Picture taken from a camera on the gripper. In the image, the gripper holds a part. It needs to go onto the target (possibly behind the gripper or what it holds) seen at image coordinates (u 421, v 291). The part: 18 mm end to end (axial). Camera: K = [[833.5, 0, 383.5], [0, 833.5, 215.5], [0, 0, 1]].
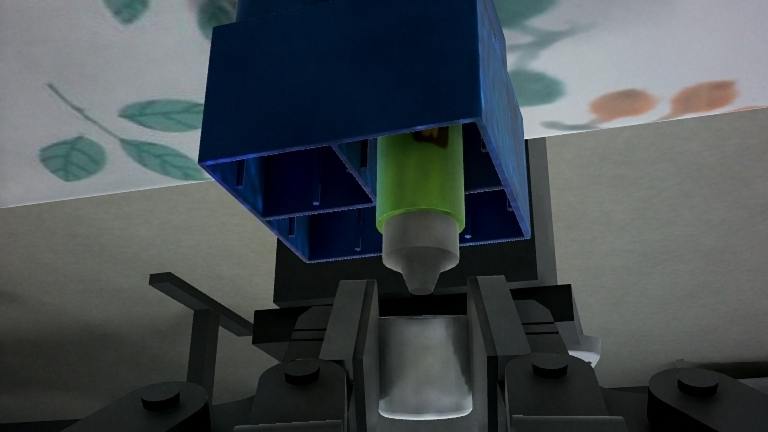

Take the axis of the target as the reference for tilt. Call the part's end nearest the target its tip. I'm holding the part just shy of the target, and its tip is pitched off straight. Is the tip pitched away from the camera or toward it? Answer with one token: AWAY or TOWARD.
TOWARD
